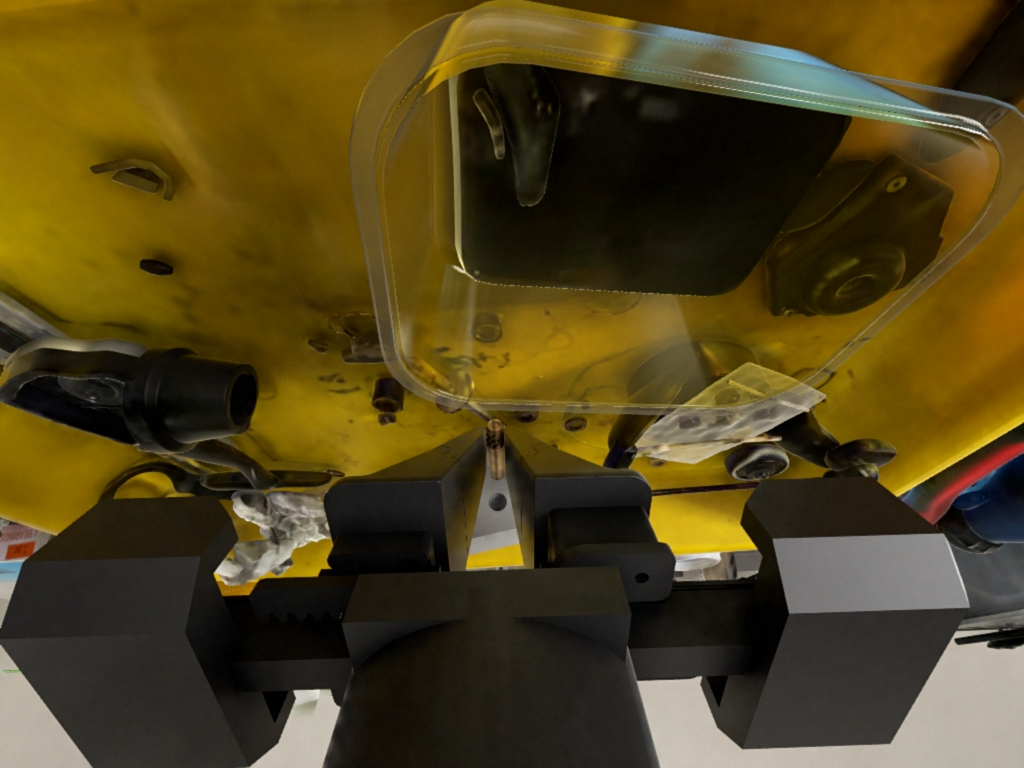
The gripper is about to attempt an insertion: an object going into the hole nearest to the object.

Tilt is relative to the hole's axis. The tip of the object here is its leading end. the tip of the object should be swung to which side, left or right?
left

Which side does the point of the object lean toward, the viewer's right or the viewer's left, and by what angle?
The viewer's right, 2.2°

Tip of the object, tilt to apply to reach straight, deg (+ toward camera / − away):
-10.6°

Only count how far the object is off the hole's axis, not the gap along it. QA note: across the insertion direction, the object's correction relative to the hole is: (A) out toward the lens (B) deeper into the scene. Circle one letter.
A

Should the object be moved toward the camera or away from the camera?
toward the camera

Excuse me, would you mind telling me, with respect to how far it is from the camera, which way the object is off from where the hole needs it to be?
Too far from the camera
